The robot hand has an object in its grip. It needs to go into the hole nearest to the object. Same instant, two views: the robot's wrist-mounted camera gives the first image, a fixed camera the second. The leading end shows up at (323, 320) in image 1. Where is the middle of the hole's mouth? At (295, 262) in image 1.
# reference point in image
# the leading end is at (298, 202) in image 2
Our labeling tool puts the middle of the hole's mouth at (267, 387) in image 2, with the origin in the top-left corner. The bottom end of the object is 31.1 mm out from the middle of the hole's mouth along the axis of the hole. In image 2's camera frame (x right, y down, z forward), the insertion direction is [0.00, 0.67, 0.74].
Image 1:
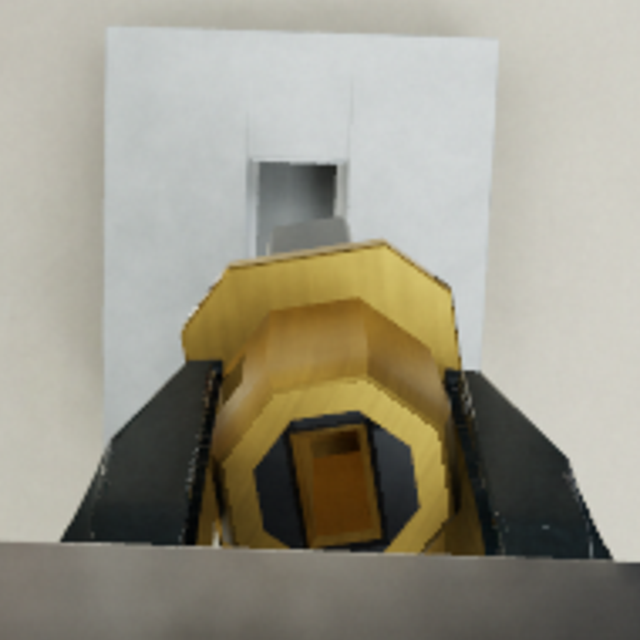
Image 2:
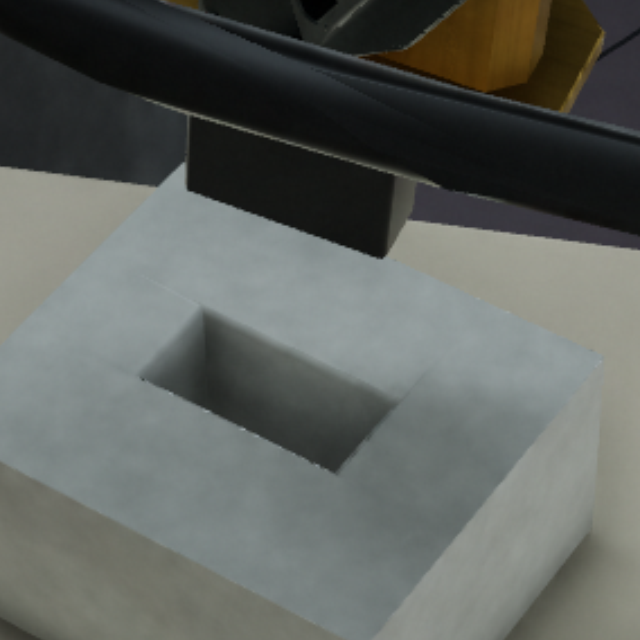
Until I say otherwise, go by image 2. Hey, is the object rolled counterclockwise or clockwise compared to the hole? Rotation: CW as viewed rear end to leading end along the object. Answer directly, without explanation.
Counterclockwise

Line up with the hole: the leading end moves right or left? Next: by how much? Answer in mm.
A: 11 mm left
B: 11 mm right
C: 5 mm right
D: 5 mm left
D

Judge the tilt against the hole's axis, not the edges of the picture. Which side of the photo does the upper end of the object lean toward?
The right.

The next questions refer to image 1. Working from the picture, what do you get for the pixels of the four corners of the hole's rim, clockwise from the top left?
(249, 157), (346, 160), (339, 364), (244, 362)

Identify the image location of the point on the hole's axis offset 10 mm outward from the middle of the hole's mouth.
(294, 272)

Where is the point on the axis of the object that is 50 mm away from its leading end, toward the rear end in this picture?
(334, 461)

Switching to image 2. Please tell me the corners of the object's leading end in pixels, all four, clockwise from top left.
(215, 139), (415, 210), (383, 266), (181, 194)

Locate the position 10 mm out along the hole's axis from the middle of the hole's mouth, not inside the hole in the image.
(264, 333)

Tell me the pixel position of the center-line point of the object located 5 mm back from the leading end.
(300, 173)

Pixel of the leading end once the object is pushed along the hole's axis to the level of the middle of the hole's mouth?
(303, 379)

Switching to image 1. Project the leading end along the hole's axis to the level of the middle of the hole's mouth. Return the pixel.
(319, 284)

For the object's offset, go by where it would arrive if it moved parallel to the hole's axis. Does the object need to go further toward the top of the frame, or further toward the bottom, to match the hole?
Further toward the top
